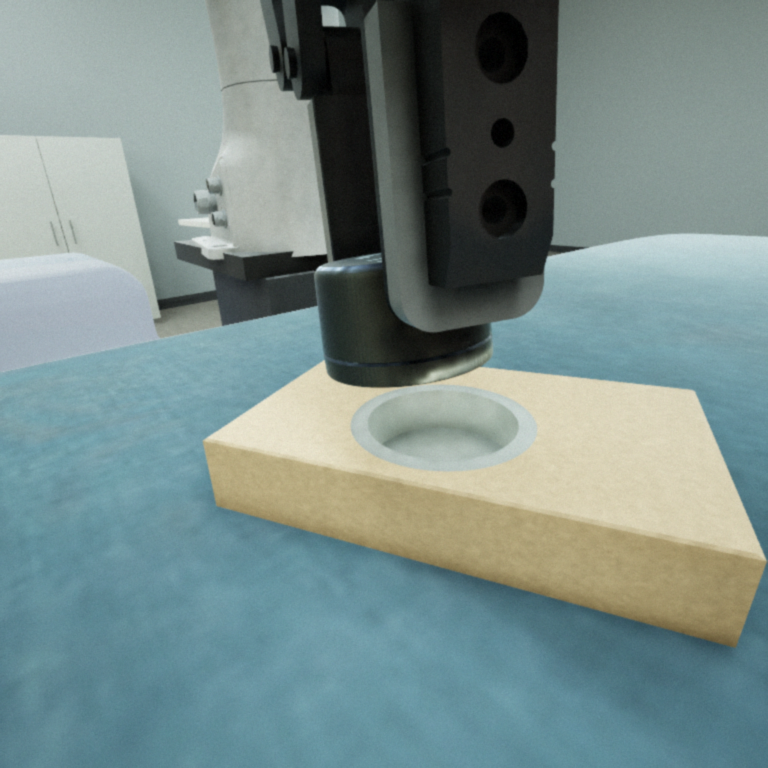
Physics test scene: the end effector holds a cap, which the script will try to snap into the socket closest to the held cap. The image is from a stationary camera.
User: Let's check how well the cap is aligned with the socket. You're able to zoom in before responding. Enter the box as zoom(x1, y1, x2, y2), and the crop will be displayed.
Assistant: zoom(140, 270, 540, 670)
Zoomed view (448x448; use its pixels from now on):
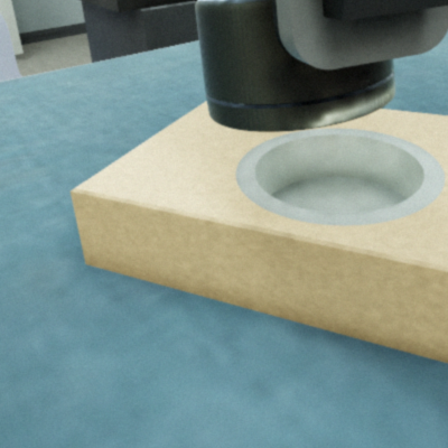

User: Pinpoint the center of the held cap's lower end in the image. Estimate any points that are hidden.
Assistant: [301, 100]

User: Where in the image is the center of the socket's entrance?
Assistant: [337, 168]

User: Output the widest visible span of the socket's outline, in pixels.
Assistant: 169

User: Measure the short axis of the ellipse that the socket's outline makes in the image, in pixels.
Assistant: 78

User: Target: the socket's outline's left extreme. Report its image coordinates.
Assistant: [255, 167]

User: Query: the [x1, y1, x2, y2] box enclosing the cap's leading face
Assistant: [209, 76, 395, 133]

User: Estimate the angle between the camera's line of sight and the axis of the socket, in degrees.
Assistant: 63

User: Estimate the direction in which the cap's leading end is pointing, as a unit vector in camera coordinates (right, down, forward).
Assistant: [0.13, 0.94, 0.32]

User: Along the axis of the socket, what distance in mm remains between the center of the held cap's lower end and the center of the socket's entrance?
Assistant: 21.7 mm

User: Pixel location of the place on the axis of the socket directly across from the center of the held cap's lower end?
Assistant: [339, 69]

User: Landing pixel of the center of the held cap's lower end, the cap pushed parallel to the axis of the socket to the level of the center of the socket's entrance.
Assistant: [303, 213]

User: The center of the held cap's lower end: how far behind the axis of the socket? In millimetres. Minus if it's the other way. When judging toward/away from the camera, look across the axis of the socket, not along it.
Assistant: -17.7

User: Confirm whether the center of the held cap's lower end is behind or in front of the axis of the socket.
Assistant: in front

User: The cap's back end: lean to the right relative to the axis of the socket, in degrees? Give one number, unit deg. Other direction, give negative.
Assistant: -6

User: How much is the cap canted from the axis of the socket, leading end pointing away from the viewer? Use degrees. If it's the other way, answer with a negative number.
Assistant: -4

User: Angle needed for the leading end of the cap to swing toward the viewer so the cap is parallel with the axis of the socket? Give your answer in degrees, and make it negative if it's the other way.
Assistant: -4
